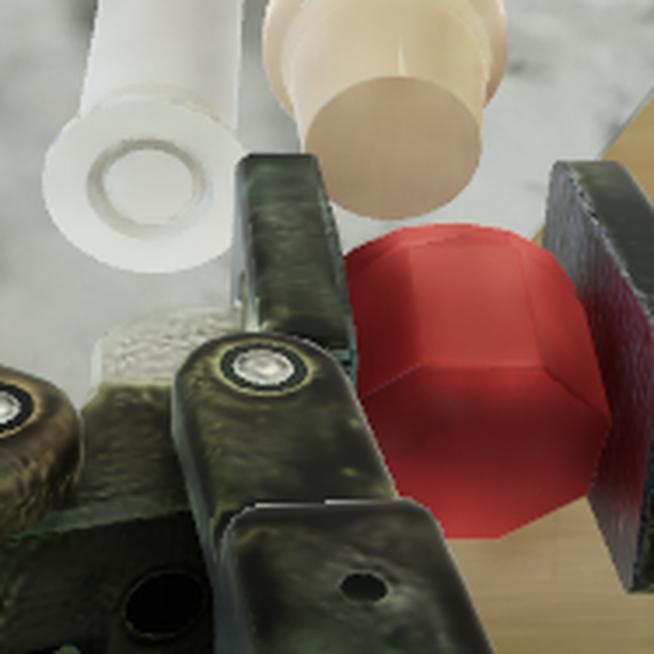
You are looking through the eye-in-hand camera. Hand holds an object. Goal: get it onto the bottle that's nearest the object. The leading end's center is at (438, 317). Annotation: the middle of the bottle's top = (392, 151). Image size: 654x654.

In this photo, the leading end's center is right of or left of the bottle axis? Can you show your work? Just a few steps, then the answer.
Leading end at (438, 317), bottle at (392, 151)
Gap along the axis ≈ 26.3 mm
Pushed straight on, it lands at (421, 143)
Its miss has a component of 29.5 px right
Scale that way ≈ 10.17 px/mm
Offset = 29.5 / 10.17 = 2.9 mm
Answer: Right

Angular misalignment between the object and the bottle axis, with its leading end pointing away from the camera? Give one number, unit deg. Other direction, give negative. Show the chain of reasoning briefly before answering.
If it were straight, the object would be seen about 40° from end-on
It's seen about 50° from end-on
Its tail end leans 50 - 40 = 10° away from the camera, so its leading end points towards the camera
Answer: -10

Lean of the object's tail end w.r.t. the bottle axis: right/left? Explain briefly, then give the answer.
Leading end at (438, 317)
10 mm back along its center line: (453, 410)
If it were straight, that would be at (446, 397)
The difference has a component of 6.3 px right
At about 12.25 px/mm, that's 6.3 / 12.25 = 0.5 mm
Its tail end leans asin(0.5 / 10) = 3° that way, so its leading end points left
Answer: Right

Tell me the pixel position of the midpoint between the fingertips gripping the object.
(418, 250)

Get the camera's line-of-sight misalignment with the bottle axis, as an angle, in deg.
35

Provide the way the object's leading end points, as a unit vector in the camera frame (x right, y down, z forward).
[-0.03, -0.66, 0.75]
